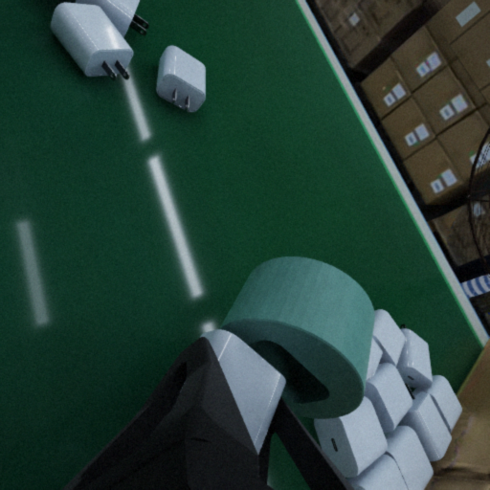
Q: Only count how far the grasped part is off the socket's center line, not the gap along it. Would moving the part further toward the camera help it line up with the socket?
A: No
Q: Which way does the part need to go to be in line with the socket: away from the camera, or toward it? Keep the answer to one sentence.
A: It needs to go away from the camera.
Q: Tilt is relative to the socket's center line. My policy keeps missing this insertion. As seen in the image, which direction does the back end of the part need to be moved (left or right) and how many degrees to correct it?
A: Right, 2 degrees
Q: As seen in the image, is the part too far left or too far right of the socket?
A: Too far left
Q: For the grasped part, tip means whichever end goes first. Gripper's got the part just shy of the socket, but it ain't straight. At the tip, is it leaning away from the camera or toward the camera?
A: Toward
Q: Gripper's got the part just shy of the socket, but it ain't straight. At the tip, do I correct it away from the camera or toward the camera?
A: Away
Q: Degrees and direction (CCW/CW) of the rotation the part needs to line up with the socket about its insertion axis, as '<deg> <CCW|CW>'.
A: 3 CCW
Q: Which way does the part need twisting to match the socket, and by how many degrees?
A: Counterclockwise, 3°
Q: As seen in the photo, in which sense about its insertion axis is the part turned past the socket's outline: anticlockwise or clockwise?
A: clockwise
